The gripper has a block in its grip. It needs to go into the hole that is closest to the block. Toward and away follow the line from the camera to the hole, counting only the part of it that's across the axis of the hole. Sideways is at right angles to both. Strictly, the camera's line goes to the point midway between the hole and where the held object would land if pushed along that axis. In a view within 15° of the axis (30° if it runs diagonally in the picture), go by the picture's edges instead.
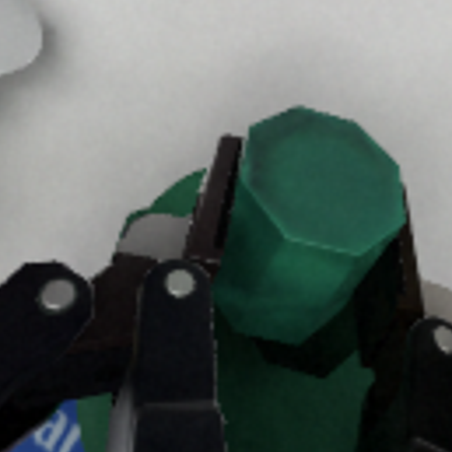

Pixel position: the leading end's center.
[274, 265]
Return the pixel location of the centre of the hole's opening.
[298, 298]
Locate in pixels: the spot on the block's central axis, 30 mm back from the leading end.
[311, 195]
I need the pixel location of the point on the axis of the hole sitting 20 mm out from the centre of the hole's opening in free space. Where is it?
[332, 254]
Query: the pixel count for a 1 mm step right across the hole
3.8
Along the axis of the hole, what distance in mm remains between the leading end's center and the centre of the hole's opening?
10.4 mm
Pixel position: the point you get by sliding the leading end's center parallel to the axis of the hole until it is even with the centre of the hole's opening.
[257, 288]
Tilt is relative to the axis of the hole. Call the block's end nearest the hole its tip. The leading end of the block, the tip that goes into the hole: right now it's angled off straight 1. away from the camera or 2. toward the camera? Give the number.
1
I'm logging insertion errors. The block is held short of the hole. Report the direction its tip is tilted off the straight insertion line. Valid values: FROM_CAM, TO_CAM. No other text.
FROM_CAM
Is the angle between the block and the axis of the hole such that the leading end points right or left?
right
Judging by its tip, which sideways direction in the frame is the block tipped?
Right
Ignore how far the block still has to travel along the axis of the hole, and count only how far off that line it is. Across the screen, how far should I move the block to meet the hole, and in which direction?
9.9 mm to the right
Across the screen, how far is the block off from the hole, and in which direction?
9.9 mm to the left
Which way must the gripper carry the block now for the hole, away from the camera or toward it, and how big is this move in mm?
Away from the camera, 6.6 mm.
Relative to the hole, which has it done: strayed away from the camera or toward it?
toward
